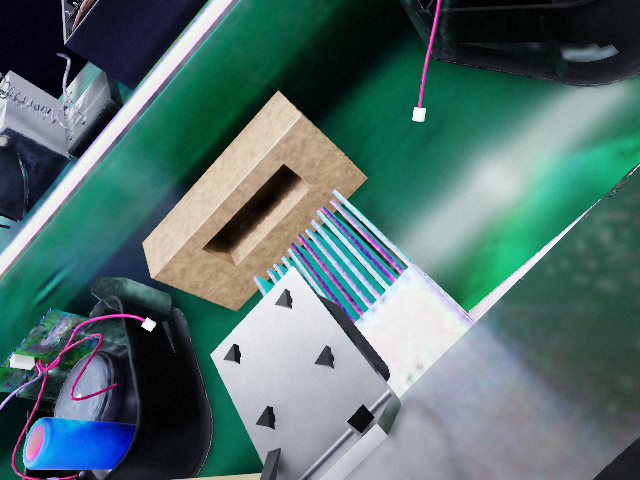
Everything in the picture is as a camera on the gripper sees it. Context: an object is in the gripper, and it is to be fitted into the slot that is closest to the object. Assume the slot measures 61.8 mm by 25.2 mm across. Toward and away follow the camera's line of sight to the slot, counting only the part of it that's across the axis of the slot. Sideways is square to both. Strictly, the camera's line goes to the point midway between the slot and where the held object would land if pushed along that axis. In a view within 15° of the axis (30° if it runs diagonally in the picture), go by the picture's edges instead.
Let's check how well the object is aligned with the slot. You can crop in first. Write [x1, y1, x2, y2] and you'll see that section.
[130, 70, 460, 400]
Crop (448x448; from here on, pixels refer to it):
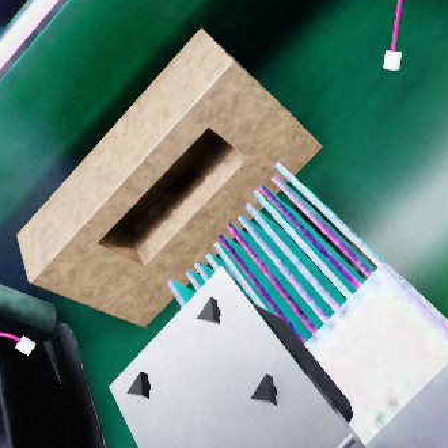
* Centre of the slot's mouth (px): (173, 200)
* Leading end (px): (239, 234)
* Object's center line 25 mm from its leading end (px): (271, 274)
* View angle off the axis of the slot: 40 degrees
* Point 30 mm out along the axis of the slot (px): (201, 248)
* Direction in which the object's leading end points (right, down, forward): [-0.47, -0.56, 0.68]
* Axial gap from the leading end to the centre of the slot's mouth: 21.9 mm
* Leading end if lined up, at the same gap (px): (193, 234)
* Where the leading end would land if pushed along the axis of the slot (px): (217, 202)
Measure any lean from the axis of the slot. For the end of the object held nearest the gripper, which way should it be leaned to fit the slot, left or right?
left
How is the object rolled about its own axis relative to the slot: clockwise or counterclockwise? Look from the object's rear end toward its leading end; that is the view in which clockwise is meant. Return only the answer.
Clockwise
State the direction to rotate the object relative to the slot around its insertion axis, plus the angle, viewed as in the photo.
counterclockwise, 2°
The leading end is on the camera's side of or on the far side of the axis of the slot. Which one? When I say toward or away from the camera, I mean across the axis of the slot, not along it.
Far side
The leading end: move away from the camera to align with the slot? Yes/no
No
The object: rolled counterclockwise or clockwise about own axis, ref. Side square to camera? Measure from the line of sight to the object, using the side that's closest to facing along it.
Counterclockwise
